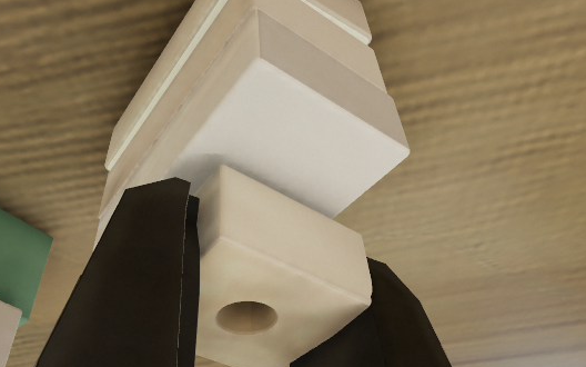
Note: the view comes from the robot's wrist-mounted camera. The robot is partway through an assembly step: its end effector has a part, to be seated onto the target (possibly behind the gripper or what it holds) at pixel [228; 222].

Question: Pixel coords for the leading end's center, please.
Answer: [245, 245]

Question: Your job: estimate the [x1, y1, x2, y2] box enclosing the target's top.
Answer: [81, 57, 415, 322]

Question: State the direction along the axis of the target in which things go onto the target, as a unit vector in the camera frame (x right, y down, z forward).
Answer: [0.00, -0.72, 0.70]

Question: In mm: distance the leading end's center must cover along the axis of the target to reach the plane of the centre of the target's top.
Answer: 2.3 mm

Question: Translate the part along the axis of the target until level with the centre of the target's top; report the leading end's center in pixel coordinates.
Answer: [245, 236]

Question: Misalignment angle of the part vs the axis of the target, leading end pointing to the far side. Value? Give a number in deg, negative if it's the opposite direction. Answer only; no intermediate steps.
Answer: +0.3

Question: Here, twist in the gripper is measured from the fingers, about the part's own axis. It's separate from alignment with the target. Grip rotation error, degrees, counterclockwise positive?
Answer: -7.7°

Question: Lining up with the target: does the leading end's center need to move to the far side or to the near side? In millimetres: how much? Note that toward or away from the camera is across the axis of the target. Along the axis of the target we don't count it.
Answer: near side, 3.8 mm

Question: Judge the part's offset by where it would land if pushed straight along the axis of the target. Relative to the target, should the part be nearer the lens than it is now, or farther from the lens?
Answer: Nearer

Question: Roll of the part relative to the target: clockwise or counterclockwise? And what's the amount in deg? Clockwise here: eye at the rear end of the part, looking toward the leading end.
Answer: clockwise, 1.0 degrees
